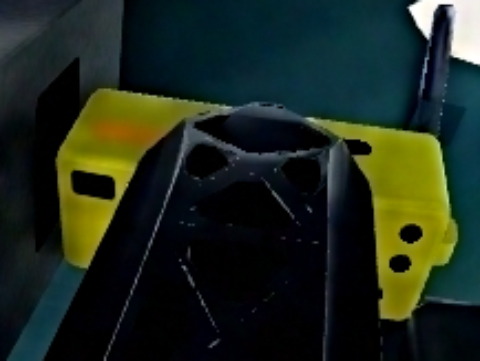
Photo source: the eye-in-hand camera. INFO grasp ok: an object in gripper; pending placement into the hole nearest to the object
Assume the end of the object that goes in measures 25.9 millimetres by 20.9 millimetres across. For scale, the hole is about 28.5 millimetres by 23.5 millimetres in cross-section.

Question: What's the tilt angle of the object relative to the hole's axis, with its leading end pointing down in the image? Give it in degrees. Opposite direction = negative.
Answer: -0.5
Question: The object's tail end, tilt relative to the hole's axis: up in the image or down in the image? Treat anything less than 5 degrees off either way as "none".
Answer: none
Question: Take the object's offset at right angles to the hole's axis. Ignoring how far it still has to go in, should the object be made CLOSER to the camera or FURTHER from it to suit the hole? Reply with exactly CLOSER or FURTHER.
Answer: CLOSER
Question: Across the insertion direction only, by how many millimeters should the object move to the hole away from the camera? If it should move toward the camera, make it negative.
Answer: -3 mm
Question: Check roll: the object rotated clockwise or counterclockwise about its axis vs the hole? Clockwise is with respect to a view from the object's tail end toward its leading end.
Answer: counterclockwise
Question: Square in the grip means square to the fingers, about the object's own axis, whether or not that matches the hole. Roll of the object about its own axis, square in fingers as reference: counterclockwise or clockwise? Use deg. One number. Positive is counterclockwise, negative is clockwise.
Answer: 7.4
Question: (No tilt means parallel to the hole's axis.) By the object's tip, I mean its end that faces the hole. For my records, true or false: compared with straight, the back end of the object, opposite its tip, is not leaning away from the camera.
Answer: True
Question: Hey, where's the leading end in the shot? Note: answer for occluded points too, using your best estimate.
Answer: (77, 175)
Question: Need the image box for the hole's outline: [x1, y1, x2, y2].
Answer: [35, 52, 80, 257]
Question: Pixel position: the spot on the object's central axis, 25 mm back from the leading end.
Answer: (219, 200)
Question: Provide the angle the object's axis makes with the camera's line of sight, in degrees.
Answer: 73.7
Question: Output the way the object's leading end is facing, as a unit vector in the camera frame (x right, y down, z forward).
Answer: [-0.96, -0.13, 0.25]
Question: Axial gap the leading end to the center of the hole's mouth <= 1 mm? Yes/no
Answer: no
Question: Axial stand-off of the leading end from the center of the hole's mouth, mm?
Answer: 3 mm
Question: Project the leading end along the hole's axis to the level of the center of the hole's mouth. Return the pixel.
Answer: (59, 172)
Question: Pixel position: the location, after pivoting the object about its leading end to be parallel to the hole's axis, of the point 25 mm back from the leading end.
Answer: (219, 199)
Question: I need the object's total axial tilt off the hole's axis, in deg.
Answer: 2.5
